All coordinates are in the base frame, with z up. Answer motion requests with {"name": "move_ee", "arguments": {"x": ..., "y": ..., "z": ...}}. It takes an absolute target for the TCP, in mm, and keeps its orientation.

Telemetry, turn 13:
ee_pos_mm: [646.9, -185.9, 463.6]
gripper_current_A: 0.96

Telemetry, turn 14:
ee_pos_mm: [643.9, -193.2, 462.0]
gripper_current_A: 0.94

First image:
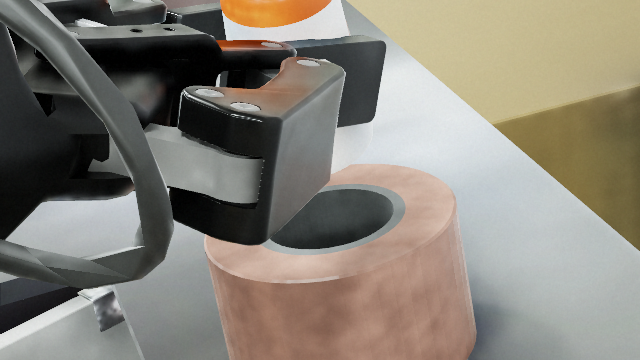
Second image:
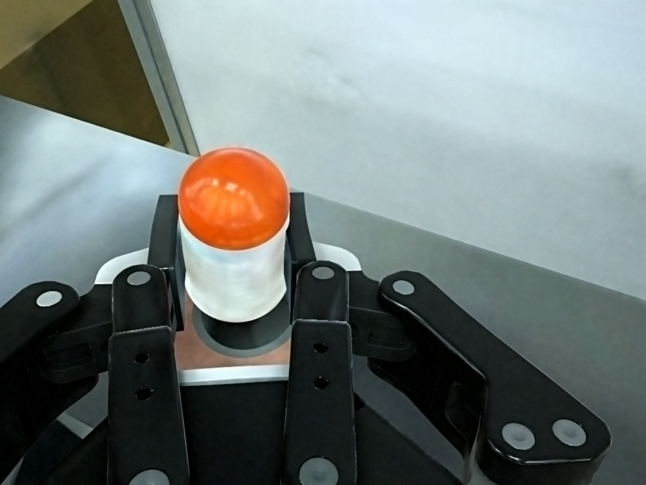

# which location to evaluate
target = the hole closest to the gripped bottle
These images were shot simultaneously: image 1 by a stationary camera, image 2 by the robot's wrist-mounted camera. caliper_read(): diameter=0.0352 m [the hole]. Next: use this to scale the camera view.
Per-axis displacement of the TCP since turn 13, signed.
[-3.0, -7.3, -1.6]

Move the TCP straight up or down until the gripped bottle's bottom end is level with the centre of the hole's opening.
{"name": "move_ee", "arguments": {"x": 643.9, "y": -193.2, "z": 438.8}}

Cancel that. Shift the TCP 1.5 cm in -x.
{"name": "move_ee", "arguments": {"x": 628.9, "y": -193.2, "z": 462.0}}
